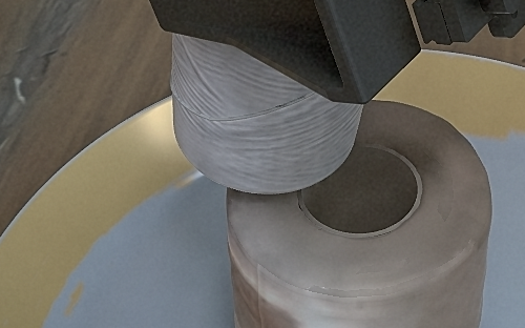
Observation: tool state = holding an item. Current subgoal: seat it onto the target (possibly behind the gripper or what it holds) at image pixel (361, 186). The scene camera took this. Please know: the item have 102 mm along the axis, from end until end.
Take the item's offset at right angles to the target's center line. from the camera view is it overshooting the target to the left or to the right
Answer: to the left
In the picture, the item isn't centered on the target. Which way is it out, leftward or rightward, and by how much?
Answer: Leftward, 25.4 mm
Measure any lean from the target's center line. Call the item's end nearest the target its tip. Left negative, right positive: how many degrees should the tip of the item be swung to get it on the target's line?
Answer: 7°
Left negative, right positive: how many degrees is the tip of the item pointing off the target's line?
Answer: -7°
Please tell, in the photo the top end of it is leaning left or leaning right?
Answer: right
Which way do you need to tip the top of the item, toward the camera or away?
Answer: away
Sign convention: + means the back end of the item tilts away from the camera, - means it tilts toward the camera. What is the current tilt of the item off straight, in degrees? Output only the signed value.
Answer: -2
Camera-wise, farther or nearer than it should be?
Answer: Farther
